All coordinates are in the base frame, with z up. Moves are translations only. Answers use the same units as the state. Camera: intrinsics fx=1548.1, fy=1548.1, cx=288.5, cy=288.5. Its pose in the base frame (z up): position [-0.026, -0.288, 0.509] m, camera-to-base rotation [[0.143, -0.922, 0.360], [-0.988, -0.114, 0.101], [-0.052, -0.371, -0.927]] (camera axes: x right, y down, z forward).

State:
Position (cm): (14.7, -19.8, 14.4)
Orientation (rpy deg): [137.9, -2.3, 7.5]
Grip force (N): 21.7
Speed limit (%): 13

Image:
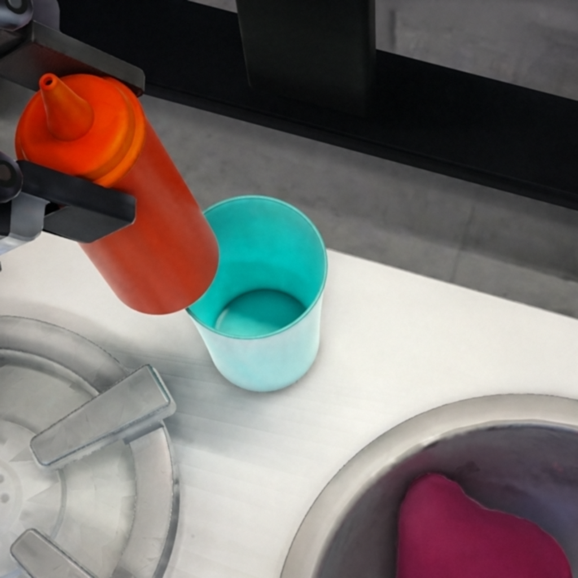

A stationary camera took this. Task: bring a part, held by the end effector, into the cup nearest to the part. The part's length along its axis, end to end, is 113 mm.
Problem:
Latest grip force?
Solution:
21.7 N

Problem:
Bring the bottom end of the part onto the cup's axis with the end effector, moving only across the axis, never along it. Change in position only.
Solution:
(0.5, -2.5, 0.0)

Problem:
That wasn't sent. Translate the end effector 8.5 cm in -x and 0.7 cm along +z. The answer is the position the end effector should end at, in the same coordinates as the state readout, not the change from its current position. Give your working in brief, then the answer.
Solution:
Now at (14.7, -19.8, 14.4)
Move by (-8.5, 0.0, 0.7)
x: 14.7 - 8.5 = 6.2
y: -19.8 + 0.0 = -19.8
z: 14.4 + 0.7 = 15.1
So: (6.2, -19.8, 15.1)
